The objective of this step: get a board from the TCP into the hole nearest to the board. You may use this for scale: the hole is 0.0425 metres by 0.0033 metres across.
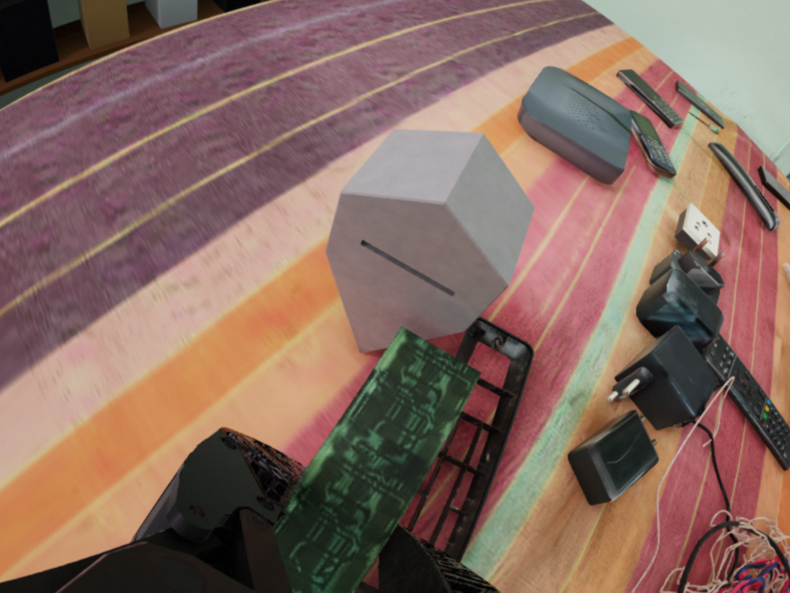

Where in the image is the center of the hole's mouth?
(407, 268)
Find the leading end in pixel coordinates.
(441, 349)
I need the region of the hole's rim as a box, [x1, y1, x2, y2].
[360, 239, 456, 296]
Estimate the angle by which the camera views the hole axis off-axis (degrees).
54 degrees
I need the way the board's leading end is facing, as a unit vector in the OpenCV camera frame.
[0.50, -0.67, 0.56]
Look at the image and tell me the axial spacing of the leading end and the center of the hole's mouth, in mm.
10.0 mm
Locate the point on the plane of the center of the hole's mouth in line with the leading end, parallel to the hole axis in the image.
(449, 331)
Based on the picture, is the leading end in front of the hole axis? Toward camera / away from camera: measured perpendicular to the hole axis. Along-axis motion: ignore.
No
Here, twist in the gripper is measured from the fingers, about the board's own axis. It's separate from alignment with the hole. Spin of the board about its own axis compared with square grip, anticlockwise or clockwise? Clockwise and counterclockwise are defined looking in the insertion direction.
Anticlockwise
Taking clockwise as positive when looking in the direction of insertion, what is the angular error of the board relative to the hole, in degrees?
-6°
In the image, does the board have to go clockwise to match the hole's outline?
Yes.
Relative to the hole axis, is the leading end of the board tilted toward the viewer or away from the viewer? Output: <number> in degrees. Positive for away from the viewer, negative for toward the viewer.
-3
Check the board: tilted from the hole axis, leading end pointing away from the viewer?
No
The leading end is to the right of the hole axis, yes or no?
Yes
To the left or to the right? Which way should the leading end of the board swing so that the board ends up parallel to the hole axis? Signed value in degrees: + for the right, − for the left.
-4
